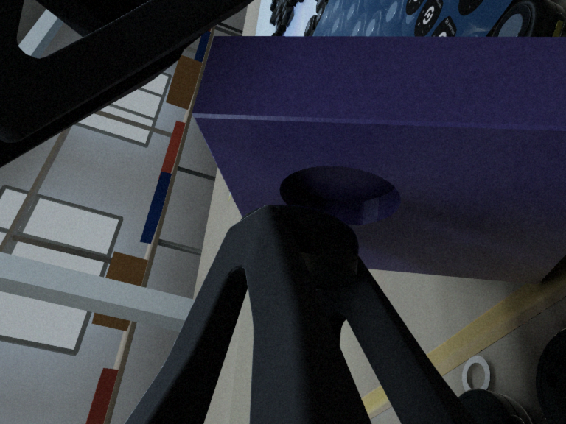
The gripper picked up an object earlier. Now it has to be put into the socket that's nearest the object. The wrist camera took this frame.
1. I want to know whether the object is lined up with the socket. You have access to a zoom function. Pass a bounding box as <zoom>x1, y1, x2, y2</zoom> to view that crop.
<zoom>150, 110, 450, 410</zoom>
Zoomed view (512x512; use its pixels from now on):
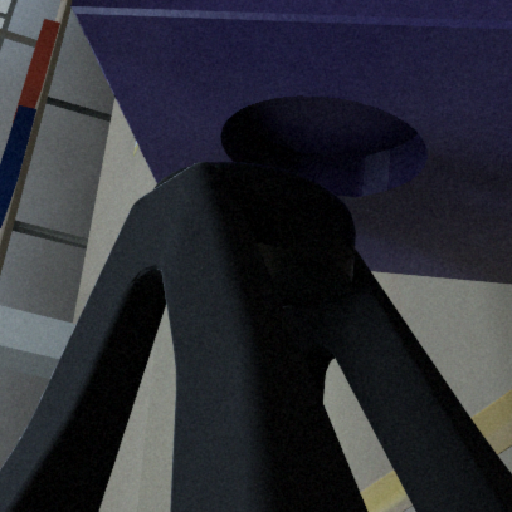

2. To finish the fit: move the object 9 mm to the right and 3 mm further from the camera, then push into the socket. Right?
Yes. It's already straight, so go ahead.
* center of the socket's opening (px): (322, 151)
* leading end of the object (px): (254, 194)
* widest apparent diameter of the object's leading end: 182 px
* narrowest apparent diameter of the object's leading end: 74 px
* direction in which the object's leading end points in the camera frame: [0.16, -0.89, 0.42]
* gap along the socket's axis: 10 mm
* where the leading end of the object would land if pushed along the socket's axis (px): (263, 134)
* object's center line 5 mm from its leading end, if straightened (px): (249, 226)
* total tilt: 1 degree
